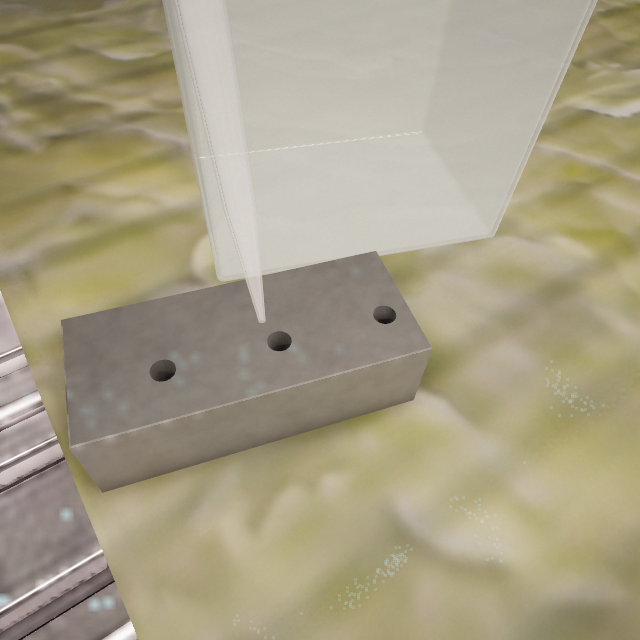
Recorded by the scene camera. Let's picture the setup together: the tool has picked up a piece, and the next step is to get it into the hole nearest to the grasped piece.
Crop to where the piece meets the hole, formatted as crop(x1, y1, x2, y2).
crop(220, 280, 340, 400)
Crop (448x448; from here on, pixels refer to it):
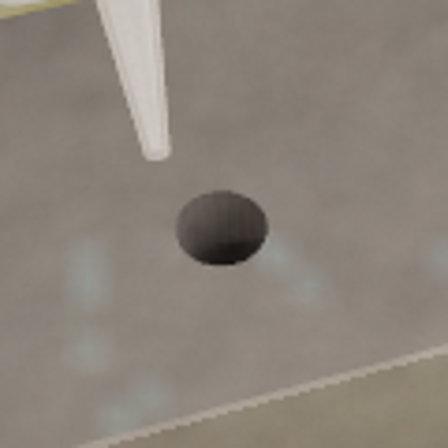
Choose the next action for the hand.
Swing the piece's back end 6 deg right and 16 deg toward the camera, pivoting on its lower end. Shift the piece 5 mm right and 7 mm toward the camera. Then guide it straight in.
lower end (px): (157, 153)
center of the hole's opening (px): (221, 228)
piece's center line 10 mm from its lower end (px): (136, 47)
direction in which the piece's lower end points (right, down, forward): [0.09, 0.80, 0.59]
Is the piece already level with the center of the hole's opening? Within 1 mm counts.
yes
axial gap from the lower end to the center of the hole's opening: 0 mm
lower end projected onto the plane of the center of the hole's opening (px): (157, 156)
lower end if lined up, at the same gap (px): (221, 225)
